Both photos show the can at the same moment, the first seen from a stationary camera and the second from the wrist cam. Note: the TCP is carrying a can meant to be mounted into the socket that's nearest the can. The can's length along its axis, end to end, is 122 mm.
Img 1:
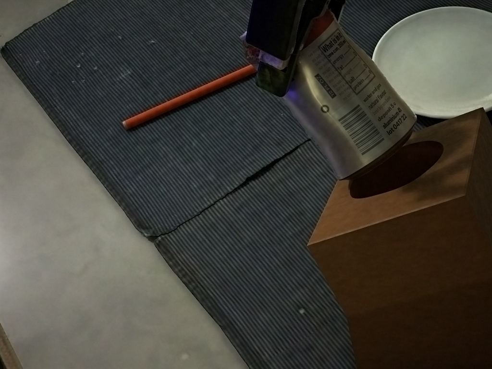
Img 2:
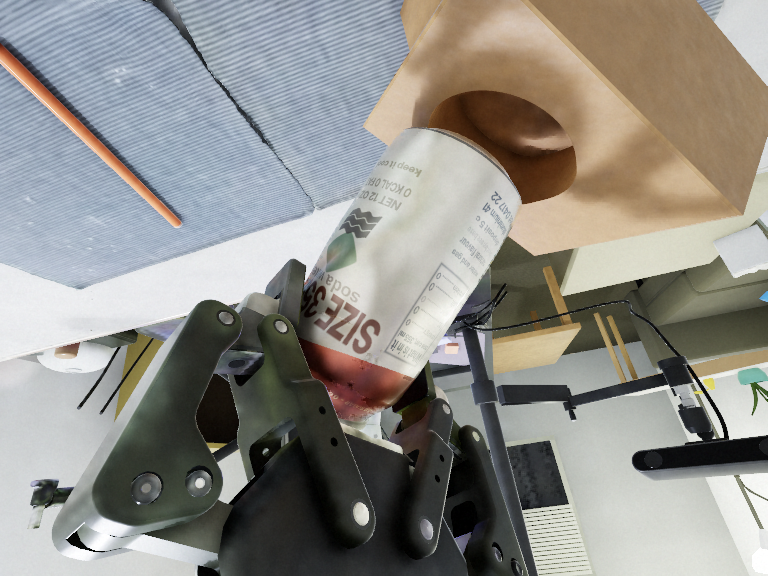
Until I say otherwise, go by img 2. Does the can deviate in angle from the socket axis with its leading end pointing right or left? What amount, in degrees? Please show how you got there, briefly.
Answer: Leading end at (465, 168)
50 mm back along its center line: (405, 258)
If it were straight, that would be at (417, 259)
The difference has a component of 12.7 px left
At about 2.25 px/mm, that's 12.7 / 2.25 = 5.6 mm
Its tail end leans asin(5.6 / 50) = 6° that way, so its leading end points right
Final answer: right, 6 degrees
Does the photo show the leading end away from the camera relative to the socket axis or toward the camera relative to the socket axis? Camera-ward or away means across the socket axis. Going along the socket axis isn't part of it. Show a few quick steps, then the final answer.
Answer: Img 2: leading end at (465, 168), socket at (497, 157)
Img 1: leading end at (380, 155), socket at (394, 169)
Let g be the gap along the axis, d the offset away from img 2's camera, and s the offset to the right in img 2
s ≈ -10.3 mm
In img 2 it looks 9.9 mm out along the axis: 0.8 g + 0.6 d + 0.02 s = 9.9
In img 1 it looks -3.9 mm across the axis (right is positive): -1.0 d + 0.01 s = -3.9
Solving: g = 9.8 mm, d = 3.8 mm
Final answer: away
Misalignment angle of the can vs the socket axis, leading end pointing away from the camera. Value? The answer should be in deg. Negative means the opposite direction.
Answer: -11
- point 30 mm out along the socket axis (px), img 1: (375, 131)
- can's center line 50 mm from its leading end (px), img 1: (335, 98)
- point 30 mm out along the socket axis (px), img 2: (470, 210)
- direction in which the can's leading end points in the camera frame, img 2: [0.56, -0.83, 0.03]
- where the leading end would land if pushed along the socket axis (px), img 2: (474, 152)
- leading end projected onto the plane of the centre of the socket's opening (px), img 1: (387, 166)
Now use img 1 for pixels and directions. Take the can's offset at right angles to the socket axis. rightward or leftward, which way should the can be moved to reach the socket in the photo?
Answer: rightward
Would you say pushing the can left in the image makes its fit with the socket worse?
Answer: Yes
